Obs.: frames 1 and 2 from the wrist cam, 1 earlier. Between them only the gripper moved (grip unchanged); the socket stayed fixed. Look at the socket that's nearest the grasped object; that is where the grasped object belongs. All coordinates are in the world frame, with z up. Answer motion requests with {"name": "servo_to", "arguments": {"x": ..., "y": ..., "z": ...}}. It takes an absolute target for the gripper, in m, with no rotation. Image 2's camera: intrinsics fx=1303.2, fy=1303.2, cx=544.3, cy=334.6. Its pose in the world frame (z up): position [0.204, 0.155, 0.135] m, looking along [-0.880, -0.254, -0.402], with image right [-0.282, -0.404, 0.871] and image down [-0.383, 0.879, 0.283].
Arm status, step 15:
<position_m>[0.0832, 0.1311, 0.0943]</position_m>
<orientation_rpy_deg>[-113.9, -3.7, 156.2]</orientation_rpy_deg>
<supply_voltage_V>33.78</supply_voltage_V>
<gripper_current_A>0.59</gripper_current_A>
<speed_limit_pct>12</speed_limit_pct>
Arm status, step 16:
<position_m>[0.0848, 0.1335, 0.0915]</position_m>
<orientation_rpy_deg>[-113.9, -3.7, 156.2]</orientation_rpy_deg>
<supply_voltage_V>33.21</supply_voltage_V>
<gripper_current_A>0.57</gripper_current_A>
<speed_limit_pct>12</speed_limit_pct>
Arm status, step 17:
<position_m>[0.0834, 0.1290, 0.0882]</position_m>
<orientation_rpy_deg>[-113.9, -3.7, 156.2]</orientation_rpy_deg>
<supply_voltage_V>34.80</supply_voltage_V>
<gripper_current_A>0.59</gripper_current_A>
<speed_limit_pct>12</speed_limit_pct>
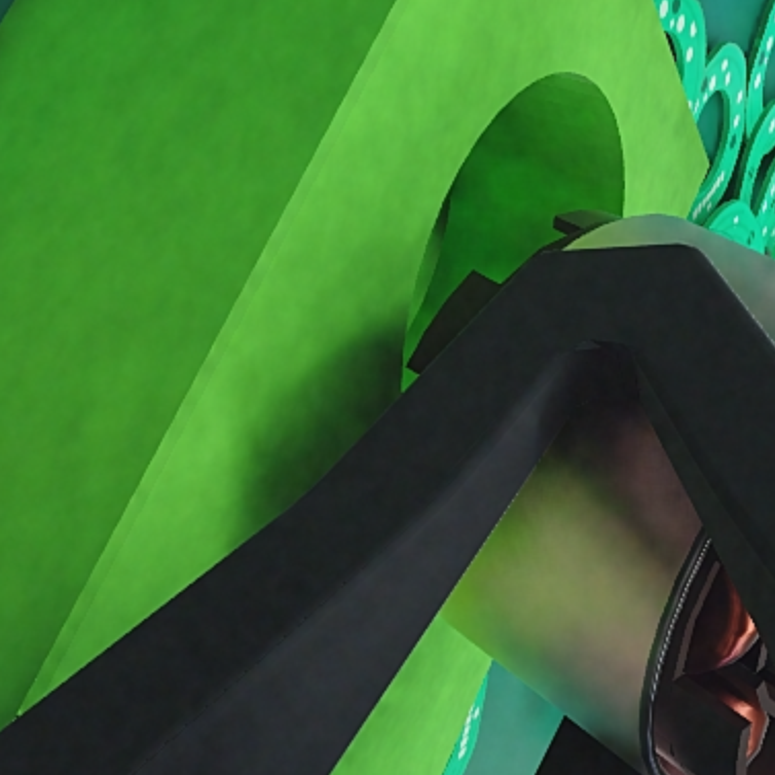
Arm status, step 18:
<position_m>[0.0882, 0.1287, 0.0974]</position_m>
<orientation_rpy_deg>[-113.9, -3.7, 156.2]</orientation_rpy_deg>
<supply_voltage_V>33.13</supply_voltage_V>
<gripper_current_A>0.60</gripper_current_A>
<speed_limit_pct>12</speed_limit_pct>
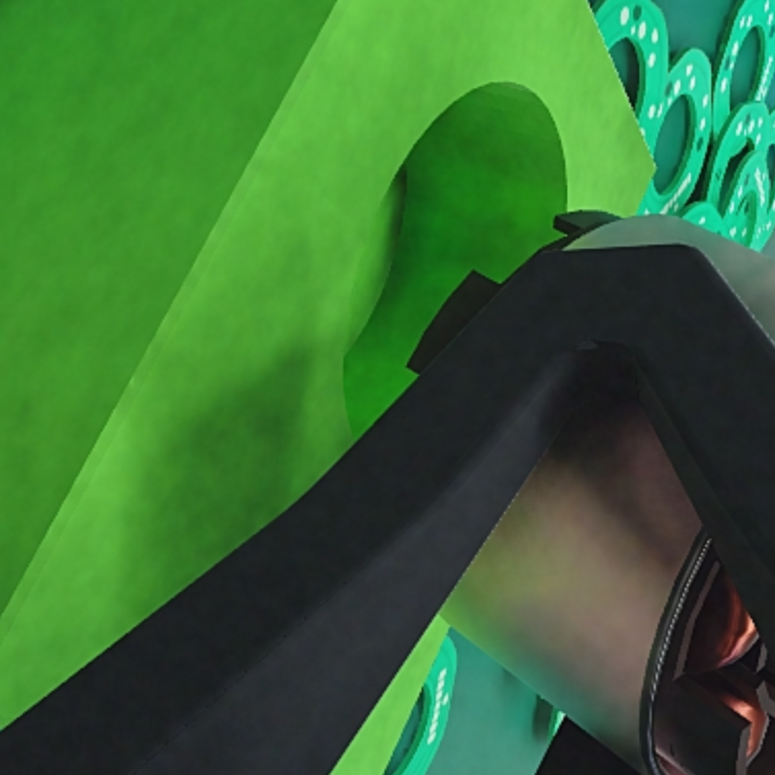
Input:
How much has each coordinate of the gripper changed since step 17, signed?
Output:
[0.0048, -0.0003, 0.0092]
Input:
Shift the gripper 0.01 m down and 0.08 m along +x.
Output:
{"name": "servo_to", "arguments": {"x": 0.1682, "y": 0.1287, "z": 0.0874}}
